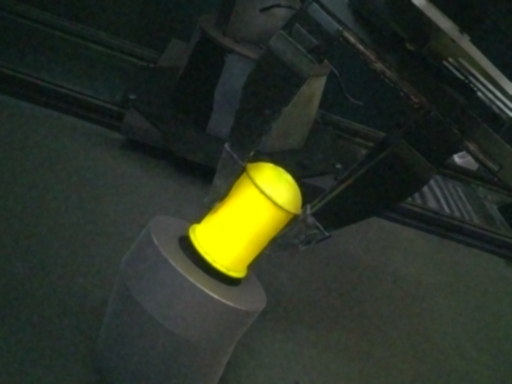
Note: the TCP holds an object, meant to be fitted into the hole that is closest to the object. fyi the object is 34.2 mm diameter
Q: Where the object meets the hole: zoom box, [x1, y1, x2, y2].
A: [130, 150, 310, 330]
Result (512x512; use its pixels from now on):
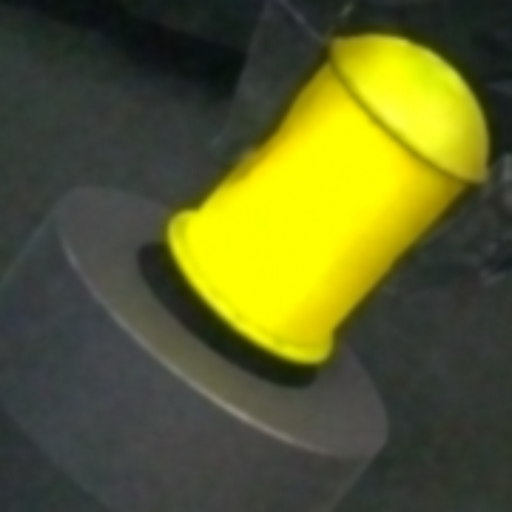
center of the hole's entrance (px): (228,313)
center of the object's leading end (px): (248,289)
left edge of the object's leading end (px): (170,221)
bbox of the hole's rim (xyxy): [136, 242, 316, 388]
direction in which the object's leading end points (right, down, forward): [-0.64, 0.72, 0.26]
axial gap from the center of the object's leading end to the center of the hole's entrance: 5.5 mm
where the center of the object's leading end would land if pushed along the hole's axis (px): (229,314)
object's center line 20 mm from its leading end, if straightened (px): (319,196)
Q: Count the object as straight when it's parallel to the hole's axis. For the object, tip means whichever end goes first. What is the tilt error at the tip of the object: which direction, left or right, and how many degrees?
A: Left, 4°
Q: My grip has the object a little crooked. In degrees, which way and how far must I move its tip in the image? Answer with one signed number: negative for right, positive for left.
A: -4°
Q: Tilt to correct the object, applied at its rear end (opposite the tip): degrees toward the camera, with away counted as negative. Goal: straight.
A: -4°
